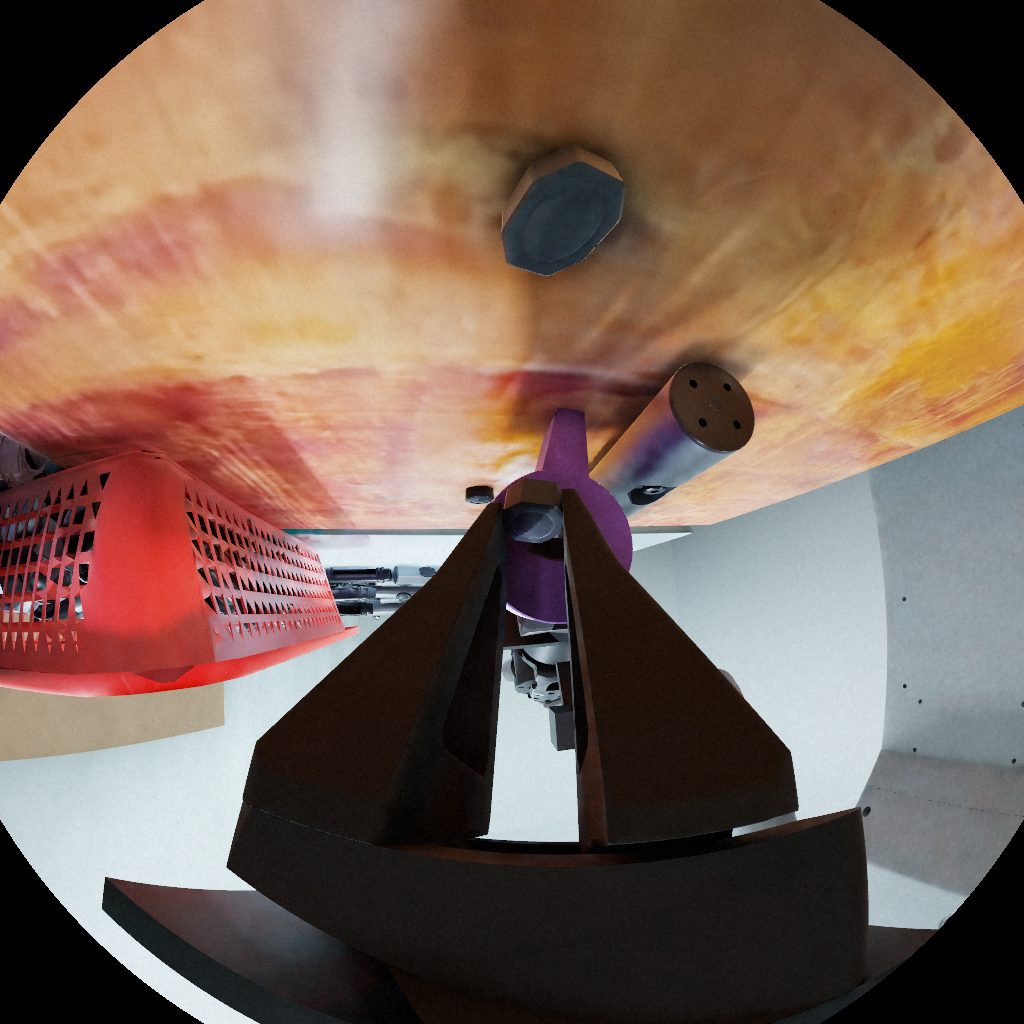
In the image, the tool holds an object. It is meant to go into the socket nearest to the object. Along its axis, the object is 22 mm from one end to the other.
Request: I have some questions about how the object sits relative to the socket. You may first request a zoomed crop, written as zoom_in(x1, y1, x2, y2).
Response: zoom_in(420, 420, 630, 630)
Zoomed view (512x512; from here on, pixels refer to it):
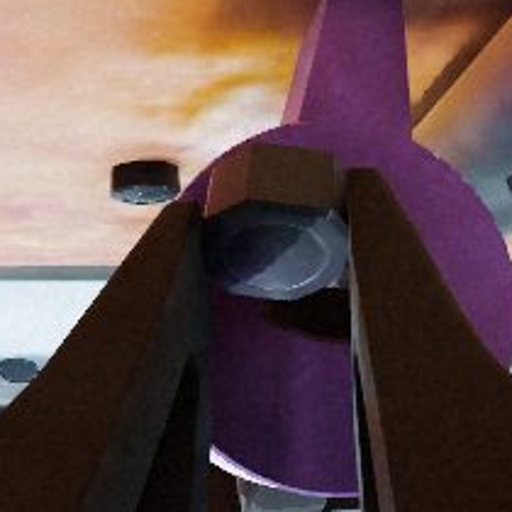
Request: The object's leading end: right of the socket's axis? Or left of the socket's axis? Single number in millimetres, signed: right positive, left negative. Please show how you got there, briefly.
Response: Leading end at (263, 271), socket at (340, 302)
Gap along the axis ≈ 3.9 mm
Pushed straight in, it lands at (258, 277)
Its miss has a component of 82.0 px left
Scale that way ≈ 8.74 px/mm
Offset = 82.0 / 8.74 = 9.4 mm
Answer: -9.4
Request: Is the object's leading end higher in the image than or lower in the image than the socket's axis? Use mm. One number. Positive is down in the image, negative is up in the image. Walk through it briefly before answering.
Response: Leading end at (263, 271), socket at (340, 302)
Gap along the axis ≈ 3.9 mm
Pushed straight in, it lands at (258, 277)
Its miss has a component of 24.1 px up in the image
Scale that way ≈ 8.76 px/mm
Offset = 24.1 / 8.76 = 2.8 mm
Answer: -2.8
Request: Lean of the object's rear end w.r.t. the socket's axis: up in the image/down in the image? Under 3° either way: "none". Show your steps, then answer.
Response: Leading end at (263, 271)
20 mm back along its center line: (288, 187)
If it were straight, that would be at (293, 233)
The difference has a component of 46.4 px up in the image
At about 10.83 px/mm, that's 46.4 / 10.83 = 4.3 mm
Its rear end leans asin(4.3 / 20) = 12° that way, so its leading end points down in the image
Answer: Up
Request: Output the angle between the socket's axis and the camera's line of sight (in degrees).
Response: 15
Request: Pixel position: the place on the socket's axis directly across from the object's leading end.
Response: (348, 297)
